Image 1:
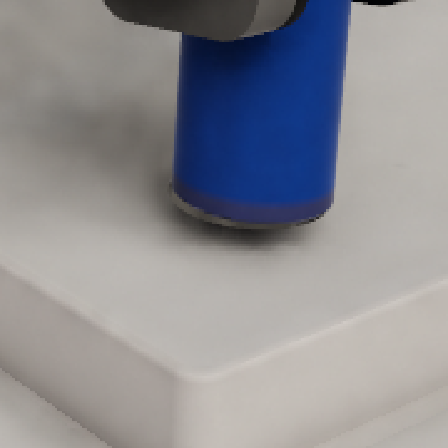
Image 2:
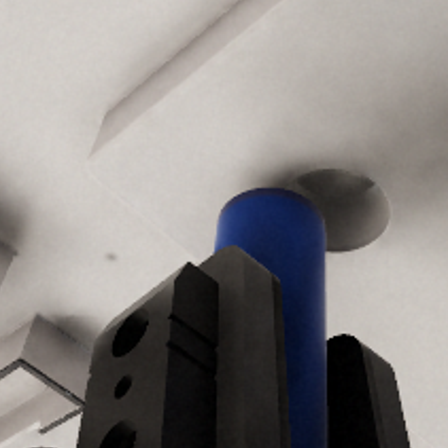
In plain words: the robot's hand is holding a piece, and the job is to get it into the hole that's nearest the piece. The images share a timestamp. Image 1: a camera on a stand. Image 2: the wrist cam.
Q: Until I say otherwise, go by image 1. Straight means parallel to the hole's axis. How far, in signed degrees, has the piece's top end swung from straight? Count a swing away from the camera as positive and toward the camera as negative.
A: +3°
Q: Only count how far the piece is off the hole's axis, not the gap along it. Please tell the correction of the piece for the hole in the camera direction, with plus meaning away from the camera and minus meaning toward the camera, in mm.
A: +9.1 mm
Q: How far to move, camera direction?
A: 9.1 mm away from the camera.
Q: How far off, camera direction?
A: 9.1 mm too close to the camera.
